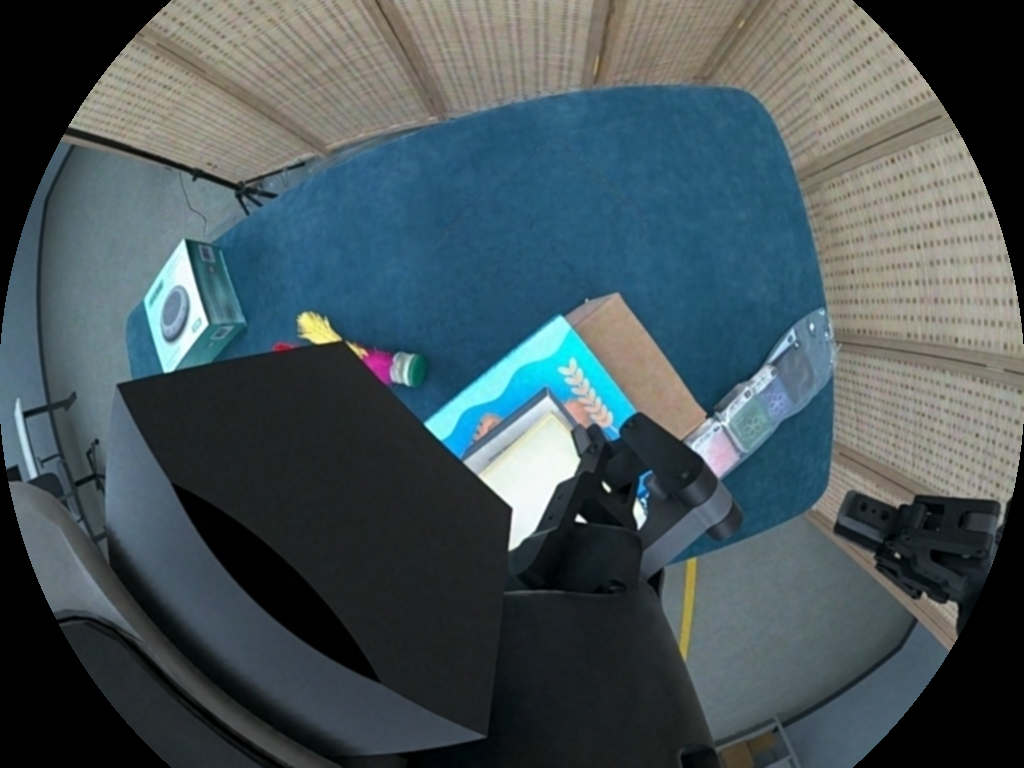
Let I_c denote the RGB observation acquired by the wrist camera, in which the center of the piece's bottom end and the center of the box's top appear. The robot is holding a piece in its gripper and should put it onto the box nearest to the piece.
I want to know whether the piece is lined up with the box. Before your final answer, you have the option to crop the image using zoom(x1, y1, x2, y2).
zoom(380, 320, 770, 710)
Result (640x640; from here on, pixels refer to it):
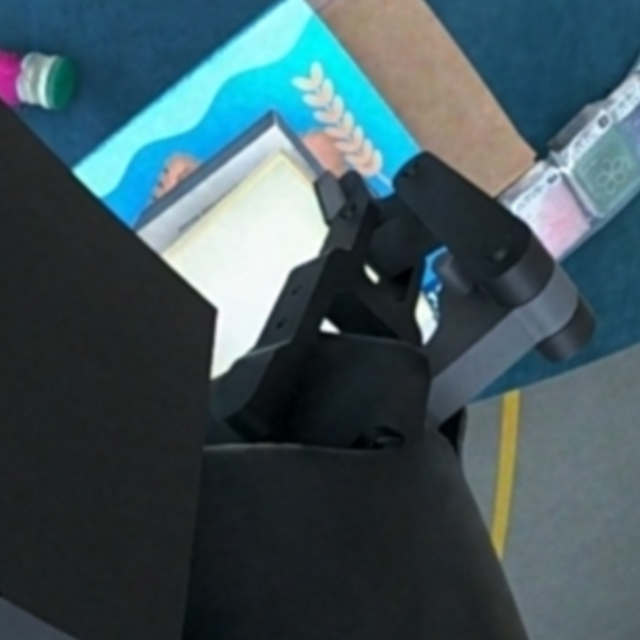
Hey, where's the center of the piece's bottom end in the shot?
(279, 288)
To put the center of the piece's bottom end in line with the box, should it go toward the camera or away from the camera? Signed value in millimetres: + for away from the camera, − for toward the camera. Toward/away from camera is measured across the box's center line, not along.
6
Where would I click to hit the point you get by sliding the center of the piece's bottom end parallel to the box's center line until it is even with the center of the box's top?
(279, 285)
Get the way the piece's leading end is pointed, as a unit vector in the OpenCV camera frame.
[0.05, -0.18, 0.98]
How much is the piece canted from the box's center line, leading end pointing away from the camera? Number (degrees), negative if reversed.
-0.4
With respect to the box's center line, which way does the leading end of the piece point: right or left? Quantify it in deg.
left, 1.0°
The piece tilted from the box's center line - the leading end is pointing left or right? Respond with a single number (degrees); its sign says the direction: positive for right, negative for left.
-1.0
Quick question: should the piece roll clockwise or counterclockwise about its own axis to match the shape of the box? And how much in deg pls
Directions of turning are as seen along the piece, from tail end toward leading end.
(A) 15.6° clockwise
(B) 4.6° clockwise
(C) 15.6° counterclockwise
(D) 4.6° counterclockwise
B
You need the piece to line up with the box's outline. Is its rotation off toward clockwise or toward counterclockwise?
It's off toward counterclockwise.
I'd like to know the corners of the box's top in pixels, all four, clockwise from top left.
(122, 241), (276, 121), (453, 341), (310, 432)
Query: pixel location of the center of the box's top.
(297, 299)
